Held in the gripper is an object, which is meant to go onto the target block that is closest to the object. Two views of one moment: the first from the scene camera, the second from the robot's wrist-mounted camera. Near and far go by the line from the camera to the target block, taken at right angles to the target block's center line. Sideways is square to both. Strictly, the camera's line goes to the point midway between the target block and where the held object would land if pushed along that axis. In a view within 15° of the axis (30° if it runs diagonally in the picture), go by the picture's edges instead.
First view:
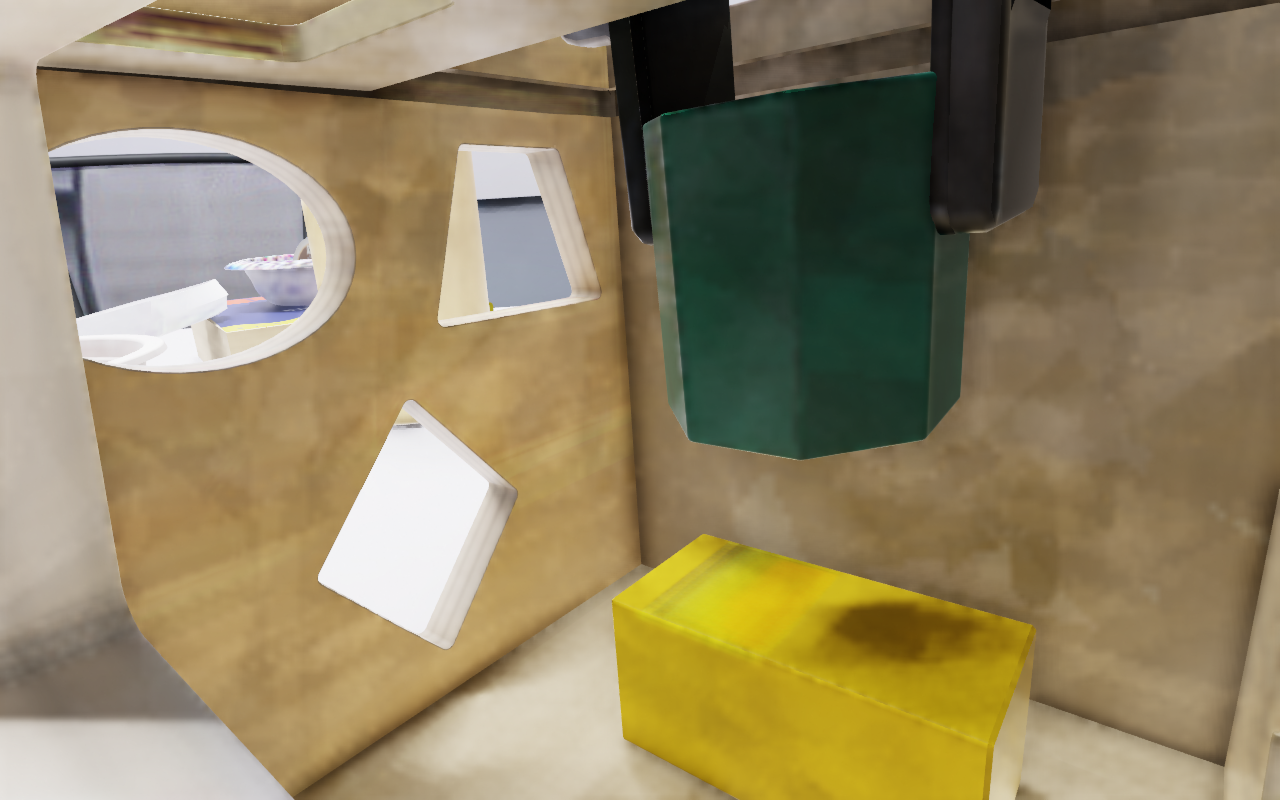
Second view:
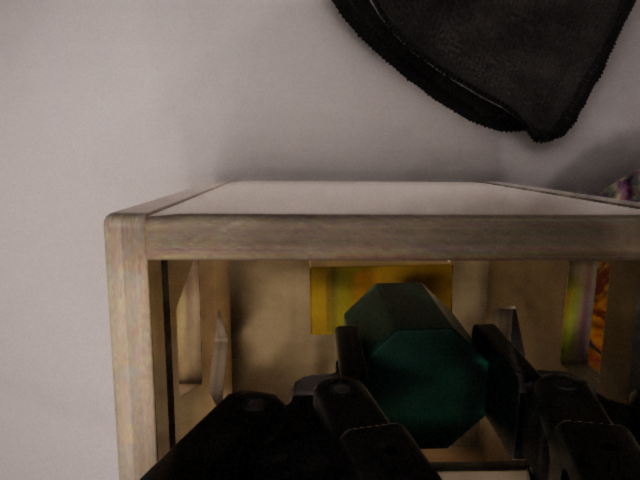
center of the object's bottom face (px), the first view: [806, 402]
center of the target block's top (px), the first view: [809, 610]
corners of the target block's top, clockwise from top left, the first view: [607, 598], [702, 530], [1039, 623], [993, 746]
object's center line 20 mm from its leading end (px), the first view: [800, 261]
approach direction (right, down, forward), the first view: [0.06, 0.96, 0.27]
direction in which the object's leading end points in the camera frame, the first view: [0.12, 0.94, 0.33]
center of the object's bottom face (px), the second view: [396, 332]
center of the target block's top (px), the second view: [381, 300]
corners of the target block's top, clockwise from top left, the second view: [309, 266], [453, 263], [452, 332], [310, 335]
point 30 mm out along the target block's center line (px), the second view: [393, 322]
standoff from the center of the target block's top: 34.7 mm
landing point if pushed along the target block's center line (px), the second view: [382, 304]
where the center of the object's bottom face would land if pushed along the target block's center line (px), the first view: [805, 617]
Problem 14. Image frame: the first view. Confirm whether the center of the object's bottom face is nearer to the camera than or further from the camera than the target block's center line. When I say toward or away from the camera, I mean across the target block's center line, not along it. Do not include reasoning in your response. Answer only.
nearer
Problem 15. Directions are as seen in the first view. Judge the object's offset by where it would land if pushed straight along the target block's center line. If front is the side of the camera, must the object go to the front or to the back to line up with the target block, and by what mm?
To the back, 2.0 mm.
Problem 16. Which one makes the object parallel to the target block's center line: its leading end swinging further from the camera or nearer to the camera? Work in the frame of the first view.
nearer
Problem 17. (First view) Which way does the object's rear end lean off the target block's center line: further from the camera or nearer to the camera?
nearer
